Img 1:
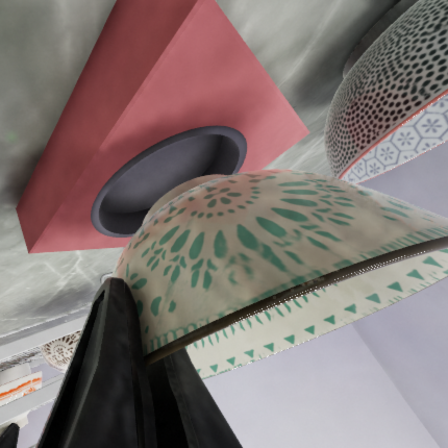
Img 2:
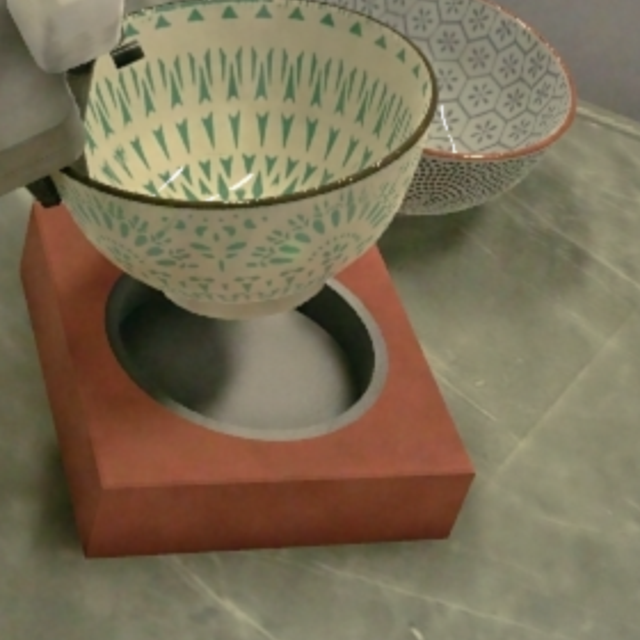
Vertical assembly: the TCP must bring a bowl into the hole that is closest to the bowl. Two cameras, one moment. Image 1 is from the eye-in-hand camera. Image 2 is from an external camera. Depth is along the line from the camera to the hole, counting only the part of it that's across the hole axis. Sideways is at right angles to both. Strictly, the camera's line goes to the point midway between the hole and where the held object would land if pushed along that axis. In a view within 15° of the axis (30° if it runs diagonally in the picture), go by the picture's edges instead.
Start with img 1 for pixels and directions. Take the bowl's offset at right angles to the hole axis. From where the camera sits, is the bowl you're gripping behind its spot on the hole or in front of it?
In front
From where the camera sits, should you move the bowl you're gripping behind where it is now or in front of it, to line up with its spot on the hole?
Behind
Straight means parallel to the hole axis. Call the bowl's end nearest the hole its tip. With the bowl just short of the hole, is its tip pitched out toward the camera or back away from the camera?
Back away from the camera
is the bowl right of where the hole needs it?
yes
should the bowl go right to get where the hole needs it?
no
